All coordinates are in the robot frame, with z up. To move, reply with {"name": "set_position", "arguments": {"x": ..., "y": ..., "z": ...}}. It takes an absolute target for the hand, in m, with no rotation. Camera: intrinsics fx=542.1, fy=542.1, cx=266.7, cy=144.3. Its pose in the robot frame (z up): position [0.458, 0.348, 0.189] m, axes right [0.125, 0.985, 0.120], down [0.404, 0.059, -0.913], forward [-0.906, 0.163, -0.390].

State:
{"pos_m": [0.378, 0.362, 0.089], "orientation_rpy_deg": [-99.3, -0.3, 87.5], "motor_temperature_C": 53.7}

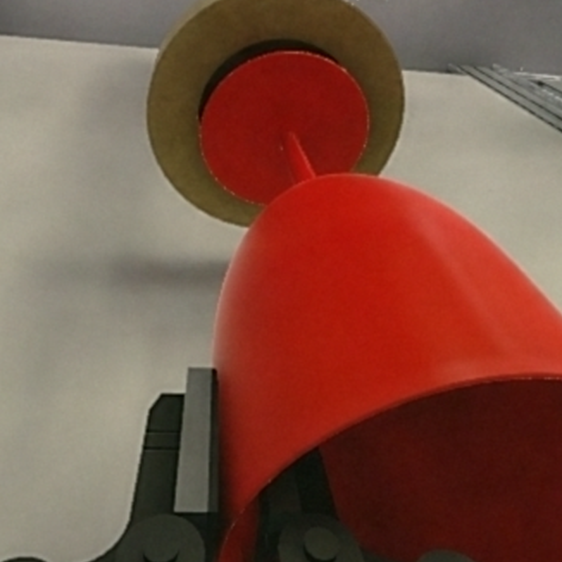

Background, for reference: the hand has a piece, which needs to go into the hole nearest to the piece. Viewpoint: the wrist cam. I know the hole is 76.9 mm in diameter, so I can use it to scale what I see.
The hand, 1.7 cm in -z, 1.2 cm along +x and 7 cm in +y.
{"name": "set_position", "arguments": {"x": 0.390, "y": 0.432, "z": 0.072}}
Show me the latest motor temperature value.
53.7 C
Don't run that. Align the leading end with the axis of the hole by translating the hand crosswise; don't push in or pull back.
{"name": "set_position", "arguments": {"x": 0.378, "y": 0.362, "z": 0.089}}
